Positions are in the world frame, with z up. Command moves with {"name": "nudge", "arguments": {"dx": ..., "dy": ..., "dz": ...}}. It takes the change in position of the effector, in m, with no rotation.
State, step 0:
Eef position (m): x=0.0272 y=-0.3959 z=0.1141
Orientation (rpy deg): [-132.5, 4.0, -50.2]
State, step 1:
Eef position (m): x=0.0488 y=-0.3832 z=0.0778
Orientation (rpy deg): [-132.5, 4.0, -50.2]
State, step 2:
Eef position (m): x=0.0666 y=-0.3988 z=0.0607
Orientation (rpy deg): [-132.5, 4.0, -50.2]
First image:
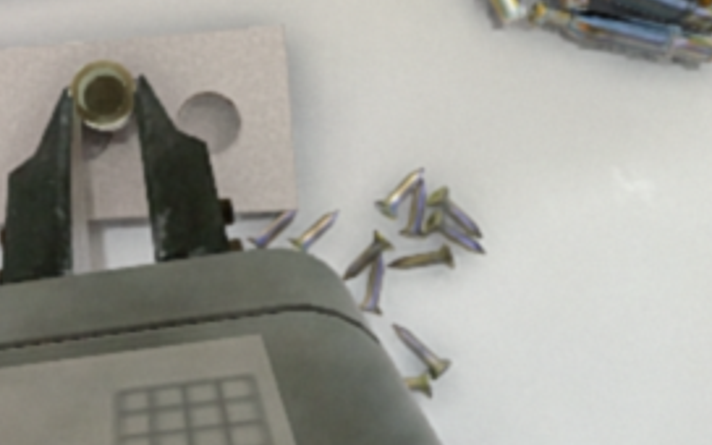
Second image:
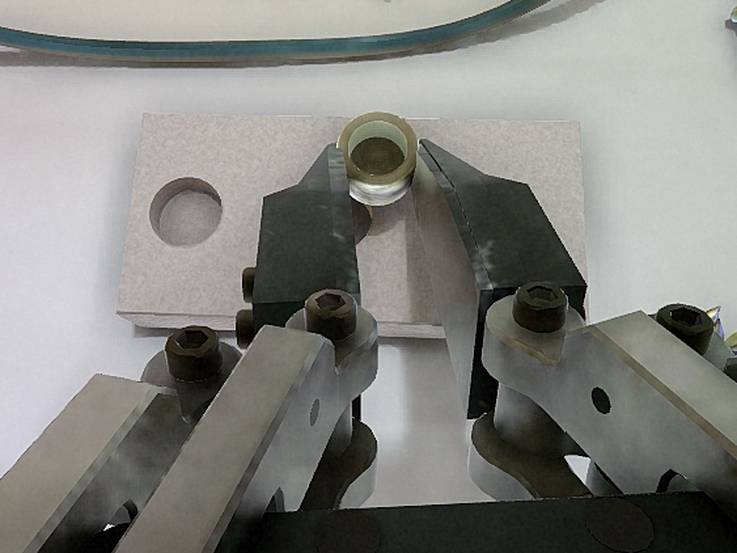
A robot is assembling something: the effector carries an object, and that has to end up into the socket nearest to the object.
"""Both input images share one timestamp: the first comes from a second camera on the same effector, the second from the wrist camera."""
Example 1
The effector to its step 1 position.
{"name": "nudge", "arguments": {"dx": -0.0178, "dy": 0.0156, "dz": 0.0171}}

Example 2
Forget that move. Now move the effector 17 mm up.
{"name": "nudge", "arguments": {"dx": 0.0000, "dy": 0.0000, "dz": 0.0170}}
